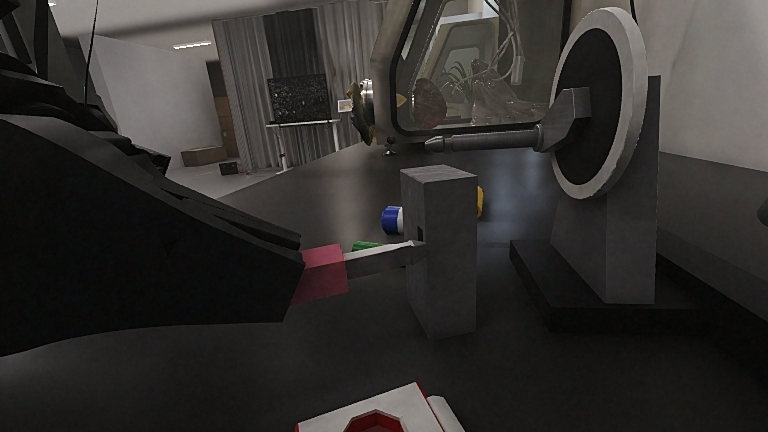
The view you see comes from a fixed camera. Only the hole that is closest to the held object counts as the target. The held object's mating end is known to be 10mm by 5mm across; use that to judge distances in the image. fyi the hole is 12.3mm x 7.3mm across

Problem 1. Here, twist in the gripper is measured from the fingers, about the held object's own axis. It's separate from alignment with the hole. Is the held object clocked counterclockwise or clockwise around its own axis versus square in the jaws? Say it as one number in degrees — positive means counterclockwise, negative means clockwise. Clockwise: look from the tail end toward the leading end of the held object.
-14

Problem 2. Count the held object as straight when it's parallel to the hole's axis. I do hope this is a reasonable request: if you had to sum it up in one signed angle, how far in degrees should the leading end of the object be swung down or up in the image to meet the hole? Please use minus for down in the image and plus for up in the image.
-3°

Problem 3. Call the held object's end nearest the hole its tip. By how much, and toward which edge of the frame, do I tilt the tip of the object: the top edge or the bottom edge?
3° toward the bottom edge

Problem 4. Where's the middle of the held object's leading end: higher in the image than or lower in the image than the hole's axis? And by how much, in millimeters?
lower, 4.3 mm

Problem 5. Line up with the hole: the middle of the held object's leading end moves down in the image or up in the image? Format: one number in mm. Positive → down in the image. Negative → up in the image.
-4.3

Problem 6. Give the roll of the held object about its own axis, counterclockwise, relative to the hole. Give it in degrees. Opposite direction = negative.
-13

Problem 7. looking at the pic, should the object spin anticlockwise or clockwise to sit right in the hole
anticlockwise

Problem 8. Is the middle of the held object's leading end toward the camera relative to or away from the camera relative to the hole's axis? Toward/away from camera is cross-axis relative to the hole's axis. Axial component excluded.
toward

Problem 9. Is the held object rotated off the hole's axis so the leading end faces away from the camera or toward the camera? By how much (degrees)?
away, 2 degrees

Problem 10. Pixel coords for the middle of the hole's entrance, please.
(420,240)

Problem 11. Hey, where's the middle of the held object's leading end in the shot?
(425,249)

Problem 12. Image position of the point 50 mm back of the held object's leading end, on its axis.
(306,275)

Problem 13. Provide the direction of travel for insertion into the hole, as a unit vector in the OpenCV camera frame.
[0.97, -0.14, 0.19]

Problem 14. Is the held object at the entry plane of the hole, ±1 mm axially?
yes

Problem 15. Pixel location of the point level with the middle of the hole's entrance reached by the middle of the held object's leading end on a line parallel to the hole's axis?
(427,249)

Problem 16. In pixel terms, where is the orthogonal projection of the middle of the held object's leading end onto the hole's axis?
(419,240)

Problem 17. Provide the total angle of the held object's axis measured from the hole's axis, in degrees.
3 degrees
